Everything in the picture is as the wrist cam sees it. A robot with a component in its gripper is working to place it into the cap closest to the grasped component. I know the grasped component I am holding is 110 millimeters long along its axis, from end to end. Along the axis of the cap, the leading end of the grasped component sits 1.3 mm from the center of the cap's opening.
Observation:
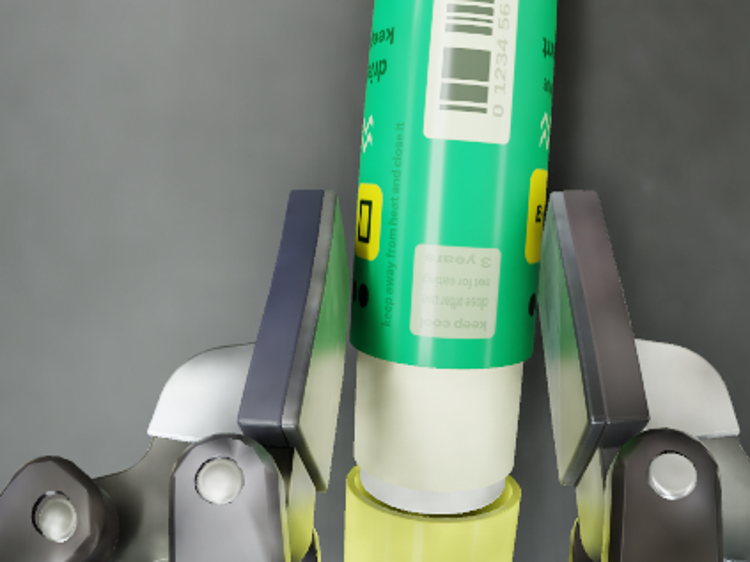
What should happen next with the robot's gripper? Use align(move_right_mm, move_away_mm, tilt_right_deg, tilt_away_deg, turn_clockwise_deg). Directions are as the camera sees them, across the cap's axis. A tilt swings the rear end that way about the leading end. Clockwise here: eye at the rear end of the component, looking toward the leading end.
align(0.3, 2.5, 1, 2, 0)

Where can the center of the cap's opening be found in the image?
(433, 483)

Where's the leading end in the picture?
(432, 482)

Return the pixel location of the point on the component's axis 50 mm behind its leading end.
(452, 191)

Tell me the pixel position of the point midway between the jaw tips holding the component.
(445, 237)

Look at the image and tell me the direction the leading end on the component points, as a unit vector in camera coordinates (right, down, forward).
[-0.07, 1.00, 0.00]

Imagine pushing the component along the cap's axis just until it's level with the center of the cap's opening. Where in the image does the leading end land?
(431, 488)

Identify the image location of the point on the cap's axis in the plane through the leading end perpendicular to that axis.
(434, 476)
